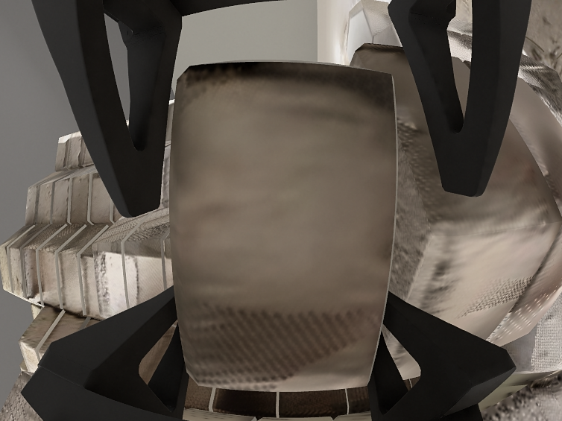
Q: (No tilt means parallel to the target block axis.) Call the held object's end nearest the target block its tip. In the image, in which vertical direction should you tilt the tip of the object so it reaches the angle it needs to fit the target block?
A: Up

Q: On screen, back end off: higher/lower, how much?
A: Higher, 4°

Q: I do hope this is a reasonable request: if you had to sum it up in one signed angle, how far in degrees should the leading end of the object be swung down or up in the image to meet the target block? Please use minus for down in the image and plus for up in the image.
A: +4°

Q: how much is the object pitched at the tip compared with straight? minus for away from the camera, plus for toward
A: -4°

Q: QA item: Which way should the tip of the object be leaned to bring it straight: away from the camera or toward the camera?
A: The tip should be leaned 4° toward the camera.

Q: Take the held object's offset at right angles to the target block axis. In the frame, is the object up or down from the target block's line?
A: It's up from the line in the frame.

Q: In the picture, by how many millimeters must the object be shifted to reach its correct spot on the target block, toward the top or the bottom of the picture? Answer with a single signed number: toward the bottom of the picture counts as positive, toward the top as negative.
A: +1.2 mm
